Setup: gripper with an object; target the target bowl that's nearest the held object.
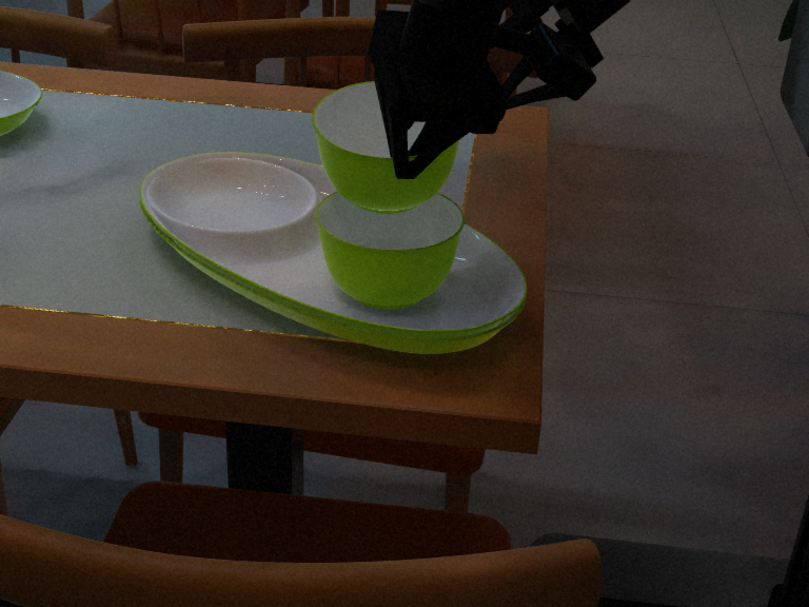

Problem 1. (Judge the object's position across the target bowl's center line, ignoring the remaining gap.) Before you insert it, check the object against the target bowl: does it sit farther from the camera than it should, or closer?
Farther
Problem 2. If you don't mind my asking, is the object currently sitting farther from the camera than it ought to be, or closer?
farther
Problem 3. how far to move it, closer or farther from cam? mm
closer, 29 mm
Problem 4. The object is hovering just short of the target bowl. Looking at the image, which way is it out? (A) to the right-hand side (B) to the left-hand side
B
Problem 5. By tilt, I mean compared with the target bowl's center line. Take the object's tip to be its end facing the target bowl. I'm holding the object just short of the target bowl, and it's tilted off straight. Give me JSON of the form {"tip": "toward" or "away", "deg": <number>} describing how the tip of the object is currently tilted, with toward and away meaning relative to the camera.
{"tip": "away", "deg": 8}
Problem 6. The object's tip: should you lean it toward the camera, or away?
toward
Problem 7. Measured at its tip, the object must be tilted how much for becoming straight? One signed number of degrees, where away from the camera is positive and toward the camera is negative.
-8°
